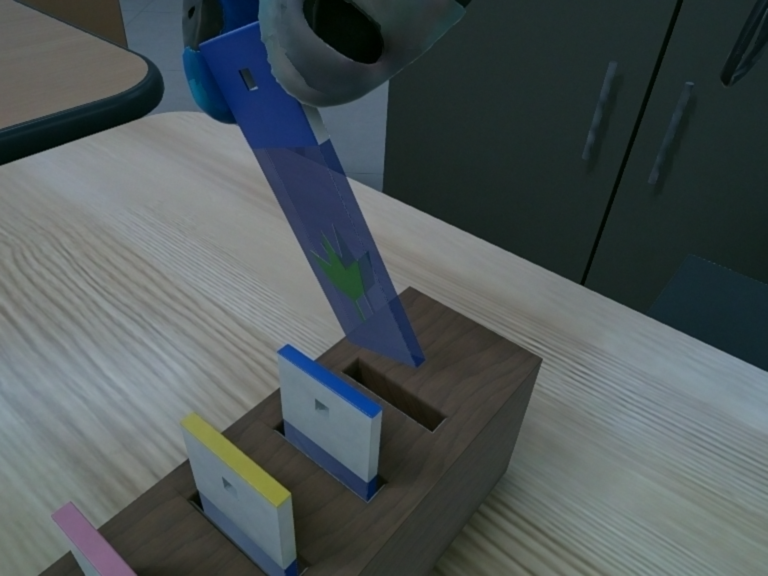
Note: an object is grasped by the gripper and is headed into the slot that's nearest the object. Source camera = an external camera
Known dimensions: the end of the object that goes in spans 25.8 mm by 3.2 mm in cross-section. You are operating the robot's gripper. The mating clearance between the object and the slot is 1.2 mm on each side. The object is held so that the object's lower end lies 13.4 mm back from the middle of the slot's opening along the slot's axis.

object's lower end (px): (385,350)
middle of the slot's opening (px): (393,393)
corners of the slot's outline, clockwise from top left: (342,371), (359,358), (448,415), (433,432)
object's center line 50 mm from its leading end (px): (295,161)
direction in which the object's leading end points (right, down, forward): [0.36, 0.81, 0.47]
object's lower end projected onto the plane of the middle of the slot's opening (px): (382,387)

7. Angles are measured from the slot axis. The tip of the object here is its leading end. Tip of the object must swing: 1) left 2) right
1

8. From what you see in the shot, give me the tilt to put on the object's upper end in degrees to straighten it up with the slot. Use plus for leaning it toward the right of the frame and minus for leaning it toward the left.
25°

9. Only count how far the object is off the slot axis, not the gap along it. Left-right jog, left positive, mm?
-3.0 mm

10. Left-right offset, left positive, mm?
3.0 mm

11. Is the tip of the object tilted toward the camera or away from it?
toward

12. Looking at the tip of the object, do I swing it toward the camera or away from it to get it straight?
Away

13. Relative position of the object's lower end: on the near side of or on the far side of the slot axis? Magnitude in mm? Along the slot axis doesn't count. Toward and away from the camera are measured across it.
far side, 1.4 mm

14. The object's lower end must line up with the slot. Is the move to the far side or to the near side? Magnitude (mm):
near side, 1.4 mm

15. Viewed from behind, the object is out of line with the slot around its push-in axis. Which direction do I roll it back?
Counterclockwise
